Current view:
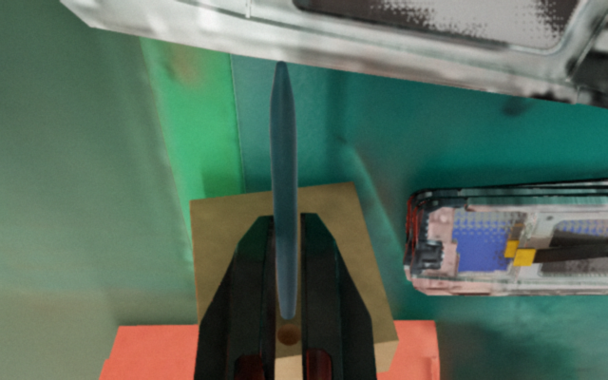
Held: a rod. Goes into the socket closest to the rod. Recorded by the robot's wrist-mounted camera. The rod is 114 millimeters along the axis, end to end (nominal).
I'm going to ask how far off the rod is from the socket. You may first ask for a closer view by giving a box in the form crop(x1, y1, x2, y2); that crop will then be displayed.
crop(240, 260, 360, 380)
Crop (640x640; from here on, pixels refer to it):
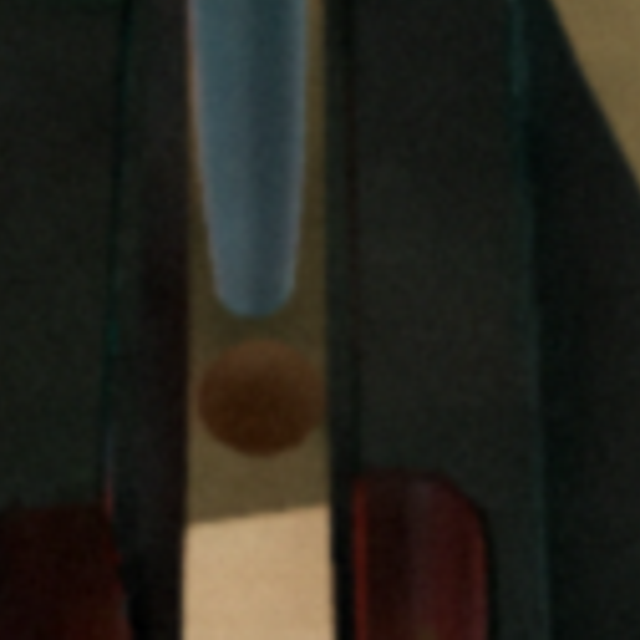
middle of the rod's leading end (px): (254, 290)
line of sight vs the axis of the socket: 25°
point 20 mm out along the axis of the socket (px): (265, 256)
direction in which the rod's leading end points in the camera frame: [-0.01, 0.63, 0.77]
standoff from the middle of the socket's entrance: 2.7 mm
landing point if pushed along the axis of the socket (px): (253, 308)

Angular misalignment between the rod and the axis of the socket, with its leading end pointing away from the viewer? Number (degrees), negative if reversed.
-1

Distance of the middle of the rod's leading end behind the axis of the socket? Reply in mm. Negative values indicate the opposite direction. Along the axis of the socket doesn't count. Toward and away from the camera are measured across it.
6.4

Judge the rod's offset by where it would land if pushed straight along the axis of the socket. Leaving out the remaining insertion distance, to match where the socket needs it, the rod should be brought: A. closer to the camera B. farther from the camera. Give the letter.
A

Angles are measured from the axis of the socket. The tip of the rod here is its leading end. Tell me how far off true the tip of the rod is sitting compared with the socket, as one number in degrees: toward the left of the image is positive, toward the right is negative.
-2°

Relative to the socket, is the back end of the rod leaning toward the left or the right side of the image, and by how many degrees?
Toward the left side, 2 degrees
